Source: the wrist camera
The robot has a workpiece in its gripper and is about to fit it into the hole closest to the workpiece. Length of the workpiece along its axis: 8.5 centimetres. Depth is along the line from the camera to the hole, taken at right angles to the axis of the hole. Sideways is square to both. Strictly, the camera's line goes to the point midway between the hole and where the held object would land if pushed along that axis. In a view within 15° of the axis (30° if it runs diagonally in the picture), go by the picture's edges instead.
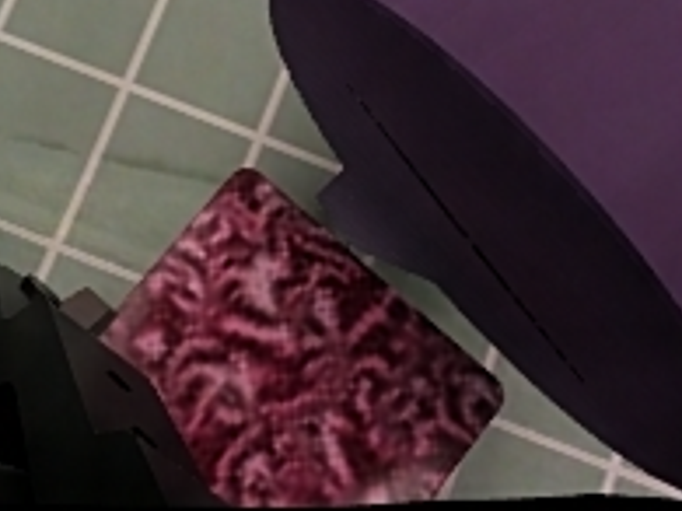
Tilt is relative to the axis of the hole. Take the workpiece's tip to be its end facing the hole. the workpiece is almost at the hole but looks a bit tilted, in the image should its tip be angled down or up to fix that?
its tip should be angled down.

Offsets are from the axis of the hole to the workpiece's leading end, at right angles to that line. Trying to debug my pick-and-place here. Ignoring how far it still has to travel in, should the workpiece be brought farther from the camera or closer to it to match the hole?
Closer

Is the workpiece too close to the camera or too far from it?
Too far

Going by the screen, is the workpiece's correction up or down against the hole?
The correction is down on the screen.

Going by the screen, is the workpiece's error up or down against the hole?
The error is up on the screen.
